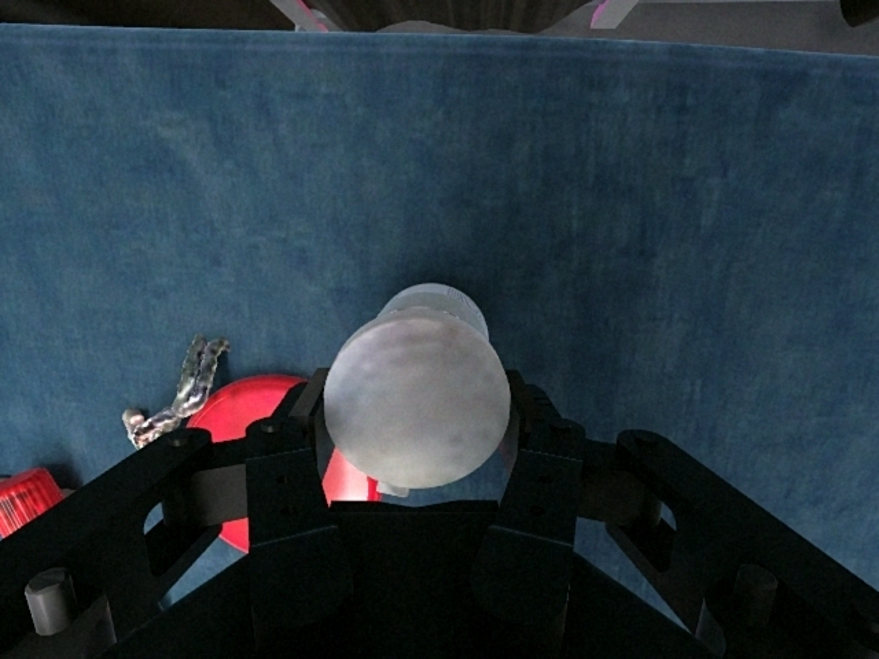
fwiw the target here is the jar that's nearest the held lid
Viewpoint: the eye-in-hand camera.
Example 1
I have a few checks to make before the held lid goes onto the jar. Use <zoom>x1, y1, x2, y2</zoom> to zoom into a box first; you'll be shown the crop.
<zoom>260, 280, 570, 590</zoom>
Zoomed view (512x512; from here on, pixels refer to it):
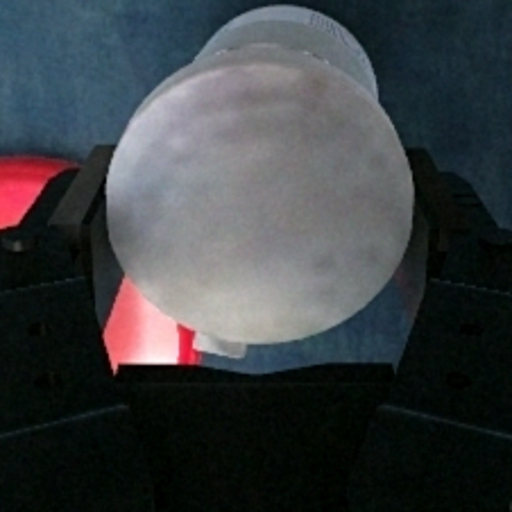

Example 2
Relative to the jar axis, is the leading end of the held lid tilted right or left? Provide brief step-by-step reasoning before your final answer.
Leading end at (261, 187)
10 mm back along its center line: (260, 212)
If it were straight, that would be at (254, 211)
The difference has a component of 6.5 px right
At about 5.99 px/mm, that's 6.5 / 5.99 = 1.1 mm
Its tail end leans asin(1.1 / 10) = 6° that way, so its leading end points left
=> Left

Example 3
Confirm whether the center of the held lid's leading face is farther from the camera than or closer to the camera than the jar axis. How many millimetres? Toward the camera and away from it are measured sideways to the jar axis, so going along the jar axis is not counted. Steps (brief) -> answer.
Leading end at (261, 187), jar at (266, 153)
Gap along the axis ≈ 25.3 mm
Pushed straight on, it lands at (275, 137)
Its miss has a component of 17.9 px closer to the camera
Scale that way ≈ 4.42 px/mm
Offset = 17.9 / 4.42 = 4.0 mm
=> Closer, 4.0 mm

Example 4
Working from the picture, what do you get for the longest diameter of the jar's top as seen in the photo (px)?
228 px

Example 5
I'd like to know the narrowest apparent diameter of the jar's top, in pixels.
211 px

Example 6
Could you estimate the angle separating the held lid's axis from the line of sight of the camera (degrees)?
25°

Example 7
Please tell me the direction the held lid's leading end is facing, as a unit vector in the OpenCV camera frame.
[-0.03, -0.29, 0.96]

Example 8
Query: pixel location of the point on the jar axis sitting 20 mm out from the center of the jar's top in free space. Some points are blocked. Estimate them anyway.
(254, 193)

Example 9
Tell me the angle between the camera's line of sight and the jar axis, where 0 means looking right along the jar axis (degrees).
22°
